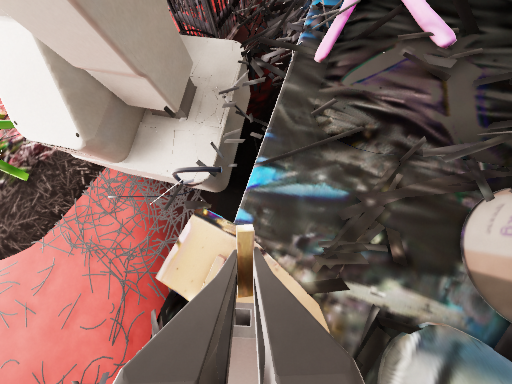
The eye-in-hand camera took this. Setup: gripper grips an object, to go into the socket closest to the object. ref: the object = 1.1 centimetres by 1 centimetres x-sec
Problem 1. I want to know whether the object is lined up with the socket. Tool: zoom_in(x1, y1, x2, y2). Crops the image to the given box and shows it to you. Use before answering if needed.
zoom_in(190, 240, 300, 350)
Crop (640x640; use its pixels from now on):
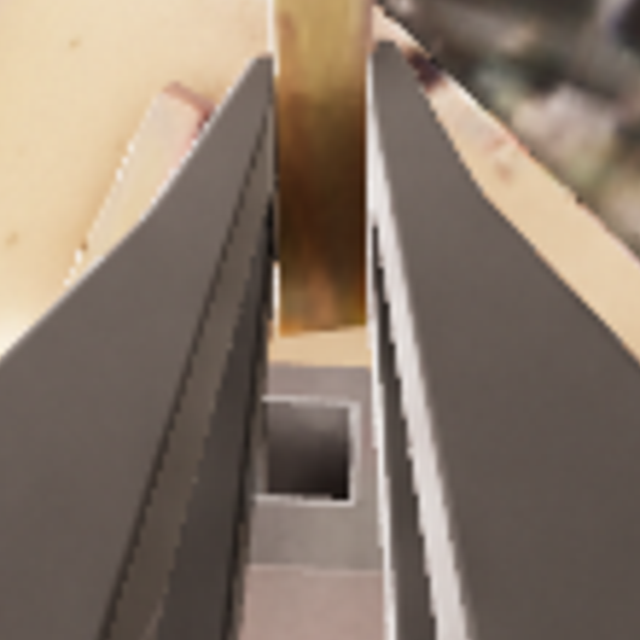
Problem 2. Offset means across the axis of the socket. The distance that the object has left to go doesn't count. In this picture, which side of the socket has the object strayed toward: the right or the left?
It has strayed toward the right.
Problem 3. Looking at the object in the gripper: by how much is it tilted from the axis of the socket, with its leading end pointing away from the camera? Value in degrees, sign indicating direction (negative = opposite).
-6
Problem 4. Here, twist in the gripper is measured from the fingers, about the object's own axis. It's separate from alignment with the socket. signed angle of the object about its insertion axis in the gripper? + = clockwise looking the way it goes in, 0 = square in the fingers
-6°
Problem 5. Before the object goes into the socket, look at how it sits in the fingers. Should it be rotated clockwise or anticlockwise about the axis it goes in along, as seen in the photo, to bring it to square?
It should be rotated clockwise.
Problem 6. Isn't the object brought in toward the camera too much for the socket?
No
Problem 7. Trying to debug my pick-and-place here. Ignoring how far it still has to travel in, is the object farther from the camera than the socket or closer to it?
Farther
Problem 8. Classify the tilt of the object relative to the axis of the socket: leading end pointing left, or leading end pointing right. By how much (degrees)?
1 degree right
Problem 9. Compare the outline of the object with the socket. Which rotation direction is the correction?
Clockwise
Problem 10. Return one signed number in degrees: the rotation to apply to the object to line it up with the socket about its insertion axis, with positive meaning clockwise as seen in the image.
10
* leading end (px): (321, 299)
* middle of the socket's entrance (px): (304, 448)
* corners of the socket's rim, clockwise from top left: (261, 400), (355, 405), (350, 500), (247, 495)
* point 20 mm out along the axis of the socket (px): (305, 322)
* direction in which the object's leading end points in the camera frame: [-0.01, 0.98, 0.19]
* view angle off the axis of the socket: 34 degrees
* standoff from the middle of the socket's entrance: 16.4 mm
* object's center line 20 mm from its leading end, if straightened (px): (324, 166)
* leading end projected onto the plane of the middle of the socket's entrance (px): (319, 399)
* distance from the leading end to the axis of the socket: 6.2 mm
